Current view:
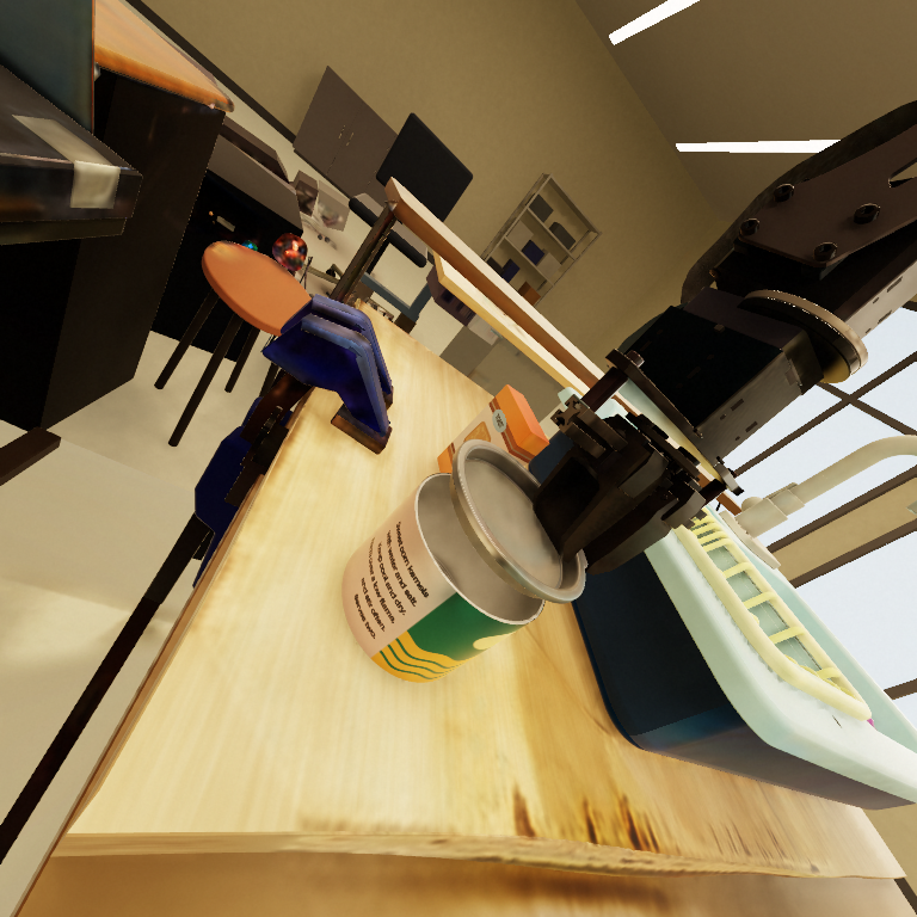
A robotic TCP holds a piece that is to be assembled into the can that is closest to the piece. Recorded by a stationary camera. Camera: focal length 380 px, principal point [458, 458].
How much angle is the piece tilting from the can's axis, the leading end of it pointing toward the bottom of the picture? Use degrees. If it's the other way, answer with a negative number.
-3
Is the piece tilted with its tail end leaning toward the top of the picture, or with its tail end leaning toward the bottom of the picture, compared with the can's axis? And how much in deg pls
3° down
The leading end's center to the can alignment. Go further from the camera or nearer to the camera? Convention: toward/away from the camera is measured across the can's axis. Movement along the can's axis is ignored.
Nearer
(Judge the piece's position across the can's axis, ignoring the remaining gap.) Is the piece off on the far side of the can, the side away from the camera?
Yes
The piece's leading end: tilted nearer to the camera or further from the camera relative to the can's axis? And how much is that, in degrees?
1° nearer
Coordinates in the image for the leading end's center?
[507, 523]
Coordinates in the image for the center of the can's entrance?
[484, 539]
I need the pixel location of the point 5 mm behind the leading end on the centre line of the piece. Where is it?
[517, 516]
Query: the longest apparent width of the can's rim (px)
170
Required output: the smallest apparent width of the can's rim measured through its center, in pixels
88
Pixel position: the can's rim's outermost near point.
[443, 573]
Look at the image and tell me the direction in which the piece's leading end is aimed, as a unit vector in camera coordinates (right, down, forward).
[-0.68, 0.60, 0.43]
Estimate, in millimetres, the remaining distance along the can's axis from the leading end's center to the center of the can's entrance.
10 mm
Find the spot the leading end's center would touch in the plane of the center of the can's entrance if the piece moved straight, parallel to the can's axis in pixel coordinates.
[489, 538]
